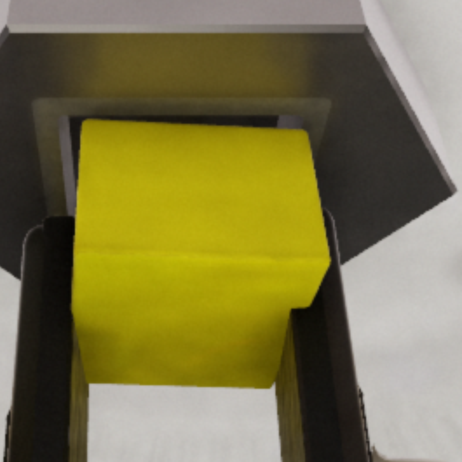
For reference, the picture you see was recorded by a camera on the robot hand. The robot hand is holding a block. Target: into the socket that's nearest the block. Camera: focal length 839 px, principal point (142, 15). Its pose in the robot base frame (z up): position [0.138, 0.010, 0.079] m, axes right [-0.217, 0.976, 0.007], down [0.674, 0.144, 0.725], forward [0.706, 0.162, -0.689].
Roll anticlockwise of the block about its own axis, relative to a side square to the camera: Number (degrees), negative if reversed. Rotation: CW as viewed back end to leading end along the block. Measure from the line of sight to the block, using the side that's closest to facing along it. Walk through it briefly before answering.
Across its leading end, its midline runs from (78, 195) to (281, 204)
Square to the camera, that would run from (78, 203) to (282, 196)
So it's rolled about 8° clockwise
Answer: -8
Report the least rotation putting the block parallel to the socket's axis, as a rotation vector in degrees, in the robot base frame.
[-1, 2, 0]
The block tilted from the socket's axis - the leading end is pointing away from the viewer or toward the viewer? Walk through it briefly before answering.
Leading end at (180, 199)
10 mm back along its center line: (183, 271)
If it were straight, that would be at (183, 273)
The difference has a component of 1.3 px toward the viewer
At about 3.91 px/mm, that's 1.3 / 3.91 = 0.3 mm
Its back end leans asin(0.3 / 10) = 2° that way, so its leading end points away from the viewer
Answer: Away
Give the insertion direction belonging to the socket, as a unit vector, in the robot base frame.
[0.00, 0.00, -1.00]
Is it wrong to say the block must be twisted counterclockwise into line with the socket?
No
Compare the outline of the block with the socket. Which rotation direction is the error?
Clockwise
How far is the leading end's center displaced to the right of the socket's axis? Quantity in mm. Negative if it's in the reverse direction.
0.6
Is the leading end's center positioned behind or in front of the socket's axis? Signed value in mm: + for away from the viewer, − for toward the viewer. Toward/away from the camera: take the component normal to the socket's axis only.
-2.1
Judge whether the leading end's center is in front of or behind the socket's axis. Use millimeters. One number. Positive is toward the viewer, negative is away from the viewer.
2.1
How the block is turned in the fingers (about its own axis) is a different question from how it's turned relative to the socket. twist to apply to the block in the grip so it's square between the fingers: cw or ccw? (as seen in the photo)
ccw
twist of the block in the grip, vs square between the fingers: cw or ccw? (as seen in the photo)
cw
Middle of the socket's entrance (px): (175, 195)
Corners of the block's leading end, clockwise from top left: (82, 115), (308, 126), (258, 266), (74, 259)
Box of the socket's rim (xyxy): [57, 115, 304, 259]
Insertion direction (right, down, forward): [-0.01, -0.72, 0.69]
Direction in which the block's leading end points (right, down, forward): [0.00, -0.70, 0.71]
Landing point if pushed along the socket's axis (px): (179, 186)
